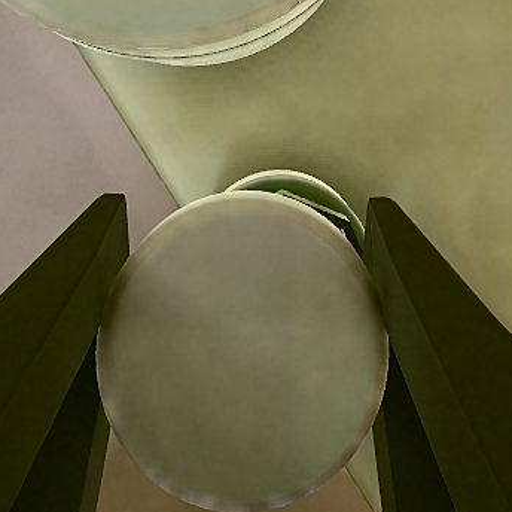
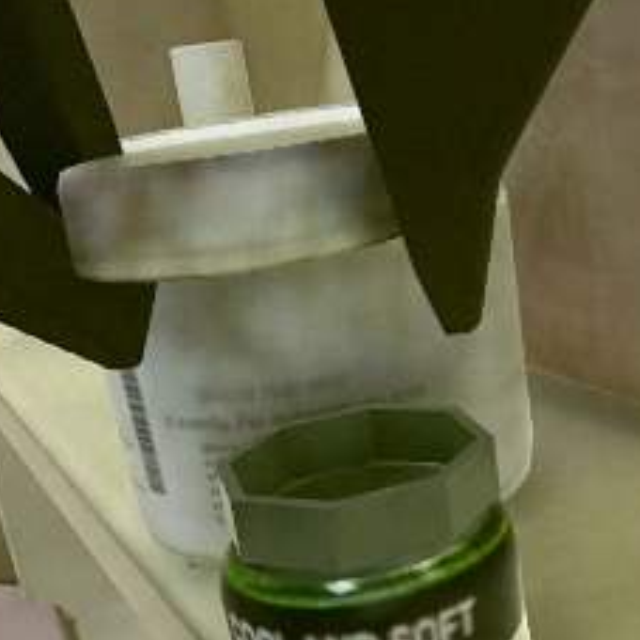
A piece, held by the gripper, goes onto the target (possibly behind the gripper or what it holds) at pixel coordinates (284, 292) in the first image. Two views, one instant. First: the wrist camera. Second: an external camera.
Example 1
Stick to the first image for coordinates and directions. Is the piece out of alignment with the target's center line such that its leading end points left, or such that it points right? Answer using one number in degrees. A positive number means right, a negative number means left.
1
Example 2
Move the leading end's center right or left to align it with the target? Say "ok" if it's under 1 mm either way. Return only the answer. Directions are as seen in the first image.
Right
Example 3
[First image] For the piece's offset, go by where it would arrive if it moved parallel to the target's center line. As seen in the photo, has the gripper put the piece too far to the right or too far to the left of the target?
It has put it too far to the left.
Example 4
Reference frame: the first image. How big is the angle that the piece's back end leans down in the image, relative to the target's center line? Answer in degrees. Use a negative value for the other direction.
-1
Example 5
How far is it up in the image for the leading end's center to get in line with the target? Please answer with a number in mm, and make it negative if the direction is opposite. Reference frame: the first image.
-0.3
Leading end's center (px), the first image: (244,331)
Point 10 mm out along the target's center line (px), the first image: (287,310)
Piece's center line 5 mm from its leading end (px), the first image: (243,343)
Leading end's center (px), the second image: (259,243)
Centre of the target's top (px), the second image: (352,450)
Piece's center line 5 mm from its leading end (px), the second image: (249,188)
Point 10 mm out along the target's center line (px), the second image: (336,352)
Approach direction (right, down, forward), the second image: [0.11, 0.95, 0.30]
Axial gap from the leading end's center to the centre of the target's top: 21.1 mm
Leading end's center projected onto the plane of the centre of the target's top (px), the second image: (297,454)
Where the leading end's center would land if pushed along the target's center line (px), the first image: (246,290)
